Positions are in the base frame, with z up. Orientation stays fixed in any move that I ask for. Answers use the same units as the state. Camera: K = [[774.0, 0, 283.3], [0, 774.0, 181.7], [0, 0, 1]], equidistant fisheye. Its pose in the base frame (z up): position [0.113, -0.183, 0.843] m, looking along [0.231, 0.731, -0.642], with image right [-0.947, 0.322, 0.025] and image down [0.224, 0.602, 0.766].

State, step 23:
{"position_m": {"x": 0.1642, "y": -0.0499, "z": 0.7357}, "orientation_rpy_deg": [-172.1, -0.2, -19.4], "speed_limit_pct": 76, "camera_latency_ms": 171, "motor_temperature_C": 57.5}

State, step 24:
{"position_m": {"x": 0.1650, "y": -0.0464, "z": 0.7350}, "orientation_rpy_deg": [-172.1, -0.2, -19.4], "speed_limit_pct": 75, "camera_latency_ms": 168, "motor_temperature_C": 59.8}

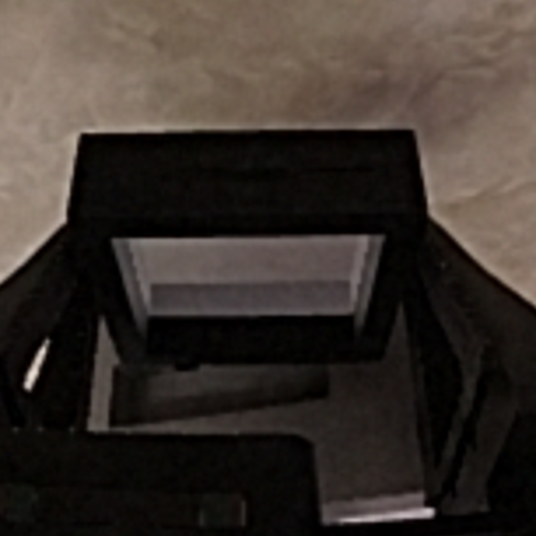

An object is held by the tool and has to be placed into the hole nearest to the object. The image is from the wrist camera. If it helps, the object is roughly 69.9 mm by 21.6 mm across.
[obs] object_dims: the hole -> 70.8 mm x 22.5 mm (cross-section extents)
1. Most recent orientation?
[-172.1, -0.2, -19.4]
